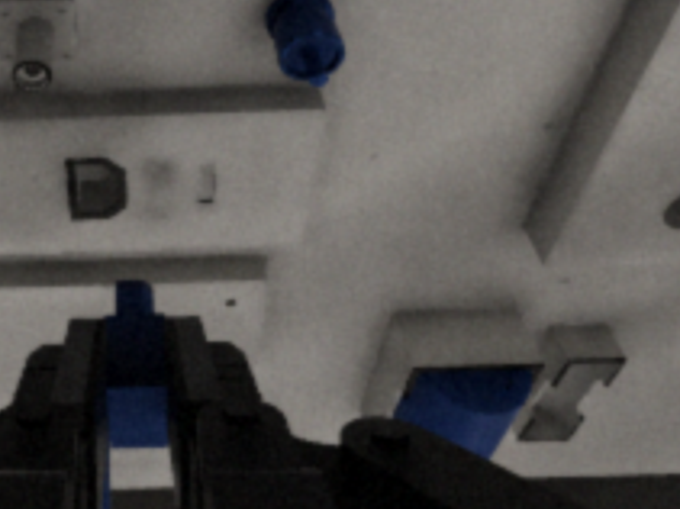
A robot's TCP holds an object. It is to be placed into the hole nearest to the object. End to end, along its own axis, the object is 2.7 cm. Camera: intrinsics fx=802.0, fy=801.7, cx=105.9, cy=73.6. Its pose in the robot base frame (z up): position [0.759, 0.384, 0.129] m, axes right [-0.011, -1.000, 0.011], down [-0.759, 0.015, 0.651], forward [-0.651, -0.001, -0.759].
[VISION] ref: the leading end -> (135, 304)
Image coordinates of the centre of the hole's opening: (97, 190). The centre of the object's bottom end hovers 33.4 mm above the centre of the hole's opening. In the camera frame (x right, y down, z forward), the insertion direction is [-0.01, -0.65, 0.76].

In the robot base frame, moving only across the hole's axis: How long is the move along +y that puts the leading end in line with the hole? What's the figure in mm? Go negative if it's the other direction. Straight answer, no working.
+8.3
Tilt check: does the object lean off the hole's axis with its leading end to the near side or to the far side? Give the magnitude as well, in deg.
Far side, 4°
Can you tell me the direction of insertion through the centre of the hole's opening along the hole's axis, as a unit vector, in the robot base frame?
[0.00, 0.00, -1.00]
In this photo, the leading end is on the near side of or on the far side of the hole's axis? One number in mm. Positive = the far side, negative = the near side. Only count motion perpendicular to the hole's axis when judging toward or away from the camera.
-0.2
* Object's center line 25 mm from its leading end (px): (138, 411)
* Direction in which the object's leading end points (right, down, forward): [0.01, -0.59, 0.81]
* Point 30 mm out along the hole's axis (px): (97, 293)
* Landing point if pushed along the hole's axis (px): (130, 189)
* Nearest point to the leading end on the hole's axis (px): (97, 306)
